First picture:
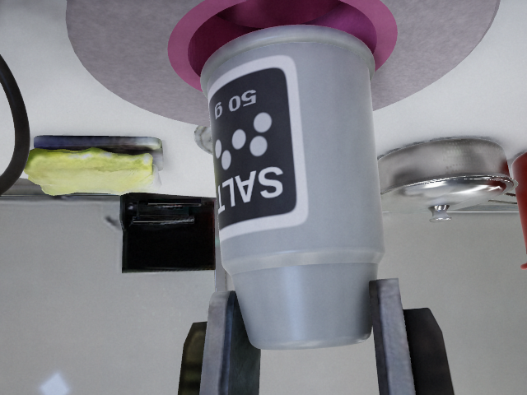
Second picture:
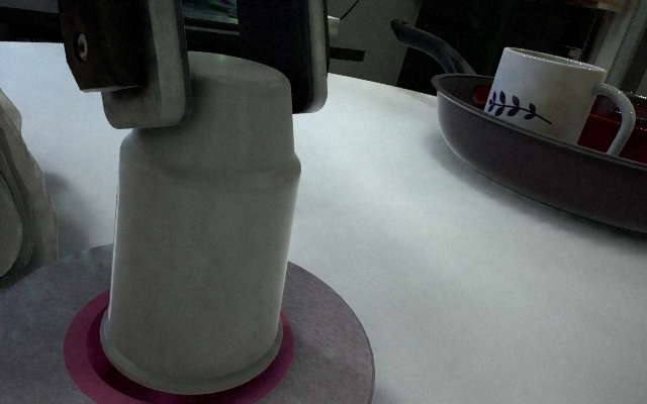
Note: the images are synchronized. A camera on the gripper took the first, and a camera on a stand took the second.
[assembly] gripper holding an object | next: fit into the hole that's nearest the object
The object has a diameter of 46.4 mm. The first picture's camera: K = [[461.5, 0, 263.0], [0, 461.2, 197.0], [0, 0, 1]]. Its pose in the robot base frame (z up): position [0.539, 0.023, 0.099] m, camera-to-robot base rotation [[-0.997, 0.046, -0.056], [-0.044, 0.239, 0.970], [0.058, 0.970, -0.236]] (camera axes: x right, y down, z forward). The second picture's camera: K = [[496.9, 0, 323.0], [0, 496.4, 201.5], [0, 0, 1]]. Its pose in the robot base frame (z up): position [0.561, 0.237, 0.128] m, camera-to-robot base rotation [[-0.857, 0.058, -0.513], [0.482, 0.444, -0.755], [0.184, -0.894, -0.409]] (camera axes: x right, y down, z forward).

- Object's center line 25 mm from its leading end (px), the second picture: (204, 251)
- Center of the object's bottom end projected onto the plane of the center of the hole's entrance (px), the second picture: (194, 339)
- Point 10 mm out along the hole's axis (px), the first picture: (284, 90)
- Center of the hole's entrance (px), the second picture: (186, 333)
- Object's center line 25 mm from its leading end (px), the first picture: (294, 159)
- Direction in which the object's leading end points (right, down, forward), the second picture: [-0.19, 0.89, 0.40]

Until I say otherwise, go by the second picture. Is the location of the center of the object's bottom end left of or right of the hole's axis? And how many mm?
2.3 mm right

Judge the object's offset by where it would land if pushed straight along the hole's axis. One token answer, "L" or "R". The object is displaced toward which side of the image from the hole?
R
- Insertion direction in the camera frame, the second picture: [-0.18, 0.89, 0.41]
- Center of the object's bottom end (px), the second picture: (195, 331)
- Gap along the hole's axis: 3.0 mm
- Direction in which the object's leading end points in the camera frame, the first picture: [-0.07, -0.97, 0.24]

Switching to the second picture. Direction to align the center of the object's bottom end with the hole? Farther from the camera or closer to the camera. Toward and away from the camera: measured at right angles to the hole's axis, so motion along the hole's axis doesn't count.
Farther
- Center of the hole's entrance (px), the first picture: (281, 55)
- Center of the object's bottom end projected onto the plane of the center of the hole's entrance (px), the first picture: (285, 62)
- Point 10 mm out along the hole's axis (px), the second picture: (188, 303)
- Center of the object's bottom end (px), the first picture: (286, 72)
